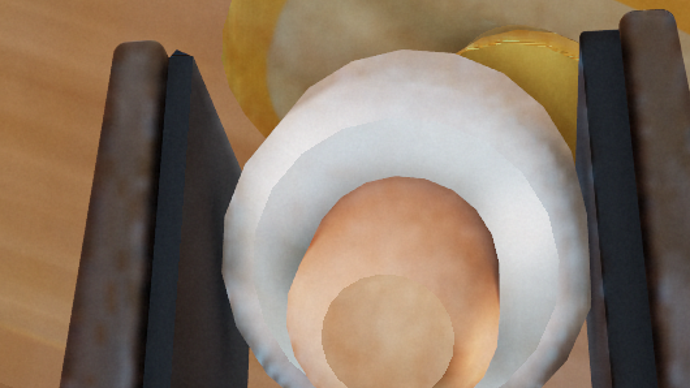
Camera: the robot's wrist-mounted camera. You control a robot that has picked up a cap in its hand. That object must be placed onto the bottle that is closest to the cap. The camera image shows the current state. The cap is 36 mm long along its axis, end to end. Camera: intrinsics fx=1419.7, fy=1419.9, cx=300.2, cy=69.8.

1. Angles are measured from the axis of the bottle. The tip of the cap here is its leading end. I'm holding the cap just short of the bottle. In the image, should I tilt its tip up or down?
Down
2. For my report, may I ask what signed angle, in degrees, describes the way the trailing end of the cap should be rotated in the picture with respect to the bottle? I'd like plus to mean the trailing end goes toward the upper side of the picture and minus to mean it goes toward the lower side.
+2°
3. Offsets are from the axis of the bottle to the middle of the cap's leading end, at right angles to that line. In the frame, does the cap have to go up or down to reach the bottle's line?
It has to go up in the frame.
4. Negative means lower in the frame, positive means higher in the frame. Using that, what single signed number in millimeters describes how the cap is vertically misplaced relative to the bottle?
-2.9 mm
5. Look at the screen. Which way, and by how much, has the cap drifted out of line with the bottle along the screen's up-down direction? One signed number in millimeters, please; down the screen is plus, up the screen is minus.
+2.9 mm
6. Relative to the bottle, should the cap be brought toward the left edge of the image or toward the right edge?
It should be brought toward the right edge.
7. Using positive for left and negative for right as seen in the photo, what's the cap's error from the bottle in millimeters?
+8.2 mm
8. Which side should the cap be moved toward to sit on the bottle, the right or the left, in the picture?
right
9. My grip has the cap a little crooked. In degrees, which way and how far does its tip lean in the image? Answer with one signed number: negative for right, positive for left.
6°
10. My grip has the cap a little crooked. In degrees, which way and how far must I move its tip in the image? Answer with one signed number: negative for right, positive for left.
-6°
